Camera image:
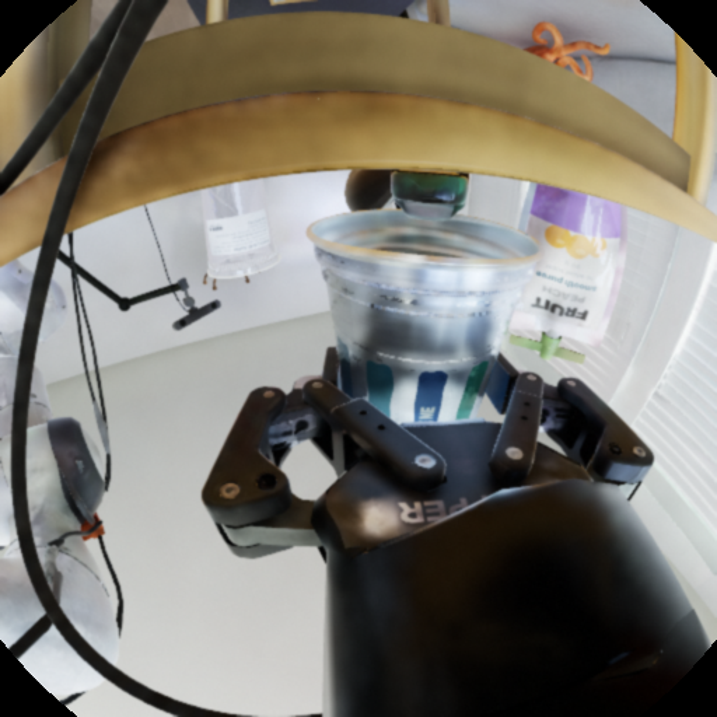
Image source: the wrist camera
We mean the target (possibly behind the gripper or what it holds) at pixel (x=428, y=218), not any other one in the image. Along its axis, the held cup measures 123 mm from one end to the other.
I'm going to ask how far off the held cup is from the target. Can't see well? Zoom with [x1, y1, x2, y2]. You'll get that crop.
[260, 120, 590, 450]
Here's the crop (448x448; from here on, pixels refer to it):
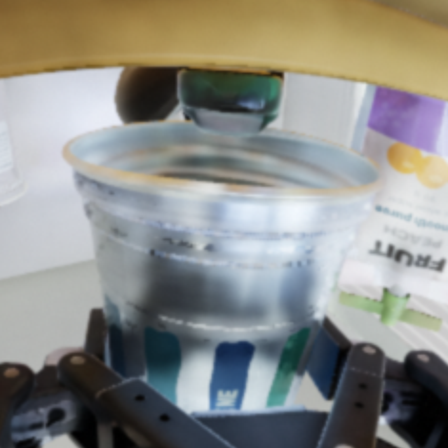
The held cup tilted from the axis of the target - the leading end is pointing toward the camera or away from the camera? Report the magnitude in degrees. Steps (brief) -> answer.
Leading end at (225,141)
50 mm back along its center line: (214,286)
If it were straight, that would be at (215,284)
The difference has a component of 1.8 px toward the camera
At about 1.47 px/mm, that's 1.8 / 1.47 = 1.2 mm
Its tail end leans asin(1.2 / 50) = 1° that way, so its leading end points away from the camera
Final answer: Away, 1°
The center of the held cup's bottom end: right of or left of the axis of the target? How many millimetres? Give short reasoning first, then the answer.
Leading end at (225,141), target at (228,134)
Gap along the axis ≈ 2.1 mm
Pushed straight on, it lands at (226,135)
Its miss has a component of 2.4 px left
Scale that way ≈ 3.35 px/mm
Offset = 2.4 / 3.35 = 0.7 mm
Final answer: Left, 0.7 mm
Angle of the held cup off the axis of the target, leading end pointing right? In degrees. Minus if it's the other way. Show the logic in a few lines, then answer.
Leading end at (225,141)
50 mm back along its center line: (214,286)
If it were straight, that would be at (215,284)
The difference has a component of 1.3 px left
At about 2.87 px/mm, that's 1.3 / 2.87 = 0.5 mm
Its tail end leans asin(0.5 / 50) = 1° that way, so its leading end points right
Final answer: 1
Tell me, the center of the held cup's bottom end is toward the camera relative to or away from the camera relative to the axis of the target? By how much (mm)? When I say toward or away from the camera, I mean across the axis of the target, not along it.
Hard to tell from this view: probably between 4.0 mm toward and 9.0 mm away. A closer look or another angle would help.
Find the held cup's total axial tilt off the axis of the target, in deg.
2°
